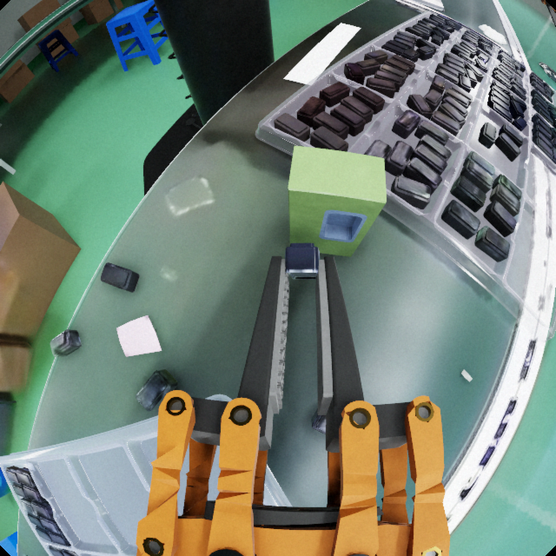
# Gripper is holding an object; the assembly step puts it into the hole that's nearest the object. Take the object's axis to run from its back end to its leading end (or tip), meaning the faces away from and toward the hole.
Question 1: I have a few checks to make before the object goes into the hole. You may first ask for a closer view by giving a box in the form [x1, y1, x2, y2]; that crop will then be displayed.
[230, 140, 390, 300]
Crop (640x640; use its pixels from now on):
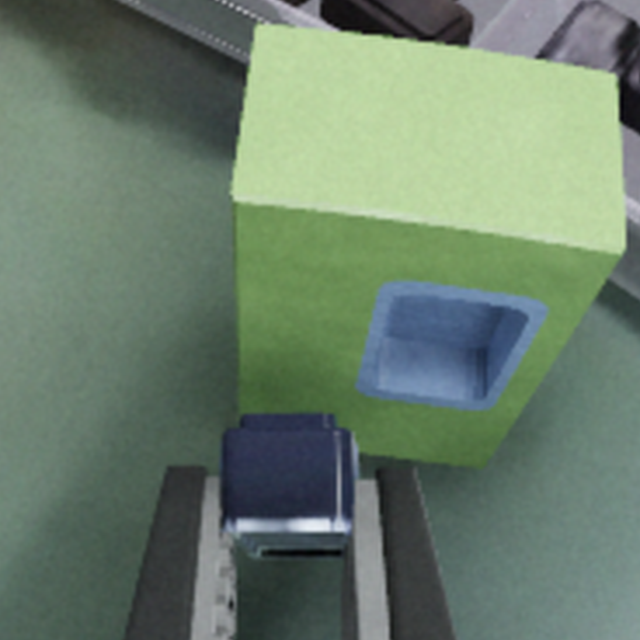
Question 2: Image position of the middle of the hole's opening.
(443, 353)
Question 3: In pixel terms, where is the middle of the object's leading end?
(296, 436)
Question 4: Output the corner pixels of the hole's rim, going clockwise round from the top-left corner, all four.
(393, 291), (533, 311), (482, 403), (367, 388)
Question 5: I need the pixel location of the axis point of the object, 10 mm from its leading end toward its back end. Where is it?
(295, 519)
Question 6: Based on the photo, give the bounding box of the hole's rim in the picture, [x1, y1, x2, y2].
[367, 291, 533, 403]
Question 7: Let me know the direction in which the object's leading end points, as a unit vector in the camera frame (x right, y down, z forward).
[0.02, -0.99, 0.11]
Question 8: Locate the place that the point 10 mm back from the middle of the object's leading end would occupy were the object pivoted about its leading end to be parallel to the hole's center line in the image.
(287, 516)
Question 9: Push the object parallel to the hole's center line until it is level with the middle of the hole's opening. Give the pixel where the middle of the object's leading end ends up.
(307, 336)
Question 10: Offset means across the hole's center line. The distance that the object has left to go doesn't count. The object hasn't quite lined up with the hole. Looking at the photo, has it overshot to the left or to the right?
It has overshot to the left.
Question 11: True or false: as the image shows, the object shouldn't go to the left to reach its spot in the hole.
True
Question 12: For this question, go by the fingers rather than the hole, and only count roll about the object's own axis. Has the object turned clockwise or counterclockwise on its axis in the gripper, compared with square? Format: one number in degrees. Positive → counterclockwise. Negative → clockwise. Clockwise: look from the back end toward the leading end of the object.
6.2
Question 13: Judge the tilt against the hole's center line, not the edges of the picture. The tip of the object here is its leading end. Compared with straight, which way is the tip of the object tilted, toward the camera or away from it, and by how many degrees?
Toward the camera, 7.3°
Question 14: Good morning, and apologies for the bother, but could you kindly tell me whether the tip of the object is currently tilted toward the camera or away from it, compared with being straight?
Toward
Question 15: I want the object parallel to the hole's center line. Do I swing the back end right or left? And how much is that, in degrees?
5.7 deg left
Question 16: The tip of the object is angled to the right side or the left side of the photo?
It is angled to the left side.
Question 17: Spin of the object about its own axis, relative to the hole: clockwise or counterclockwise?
Counterclockwise
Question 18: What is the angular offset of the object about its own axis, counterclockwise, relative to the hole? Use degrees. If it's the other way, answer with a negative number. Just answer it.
7.3
